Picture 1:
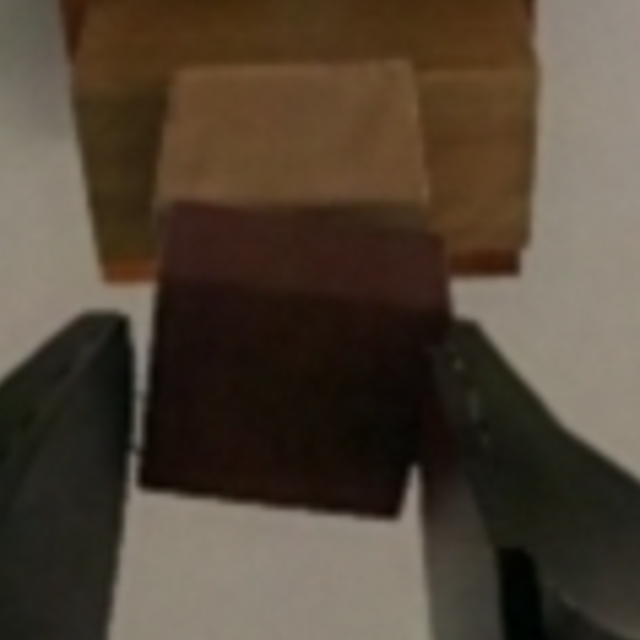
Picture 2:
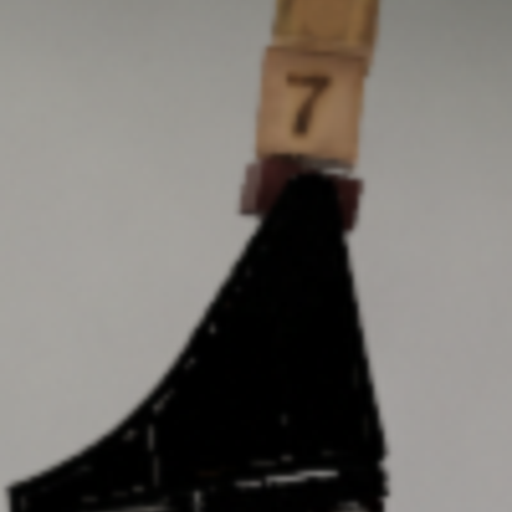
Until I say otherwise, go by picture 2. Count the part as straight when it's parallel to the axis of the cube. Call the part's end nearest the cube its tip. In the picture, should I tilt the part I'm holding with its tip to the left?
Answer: Yes
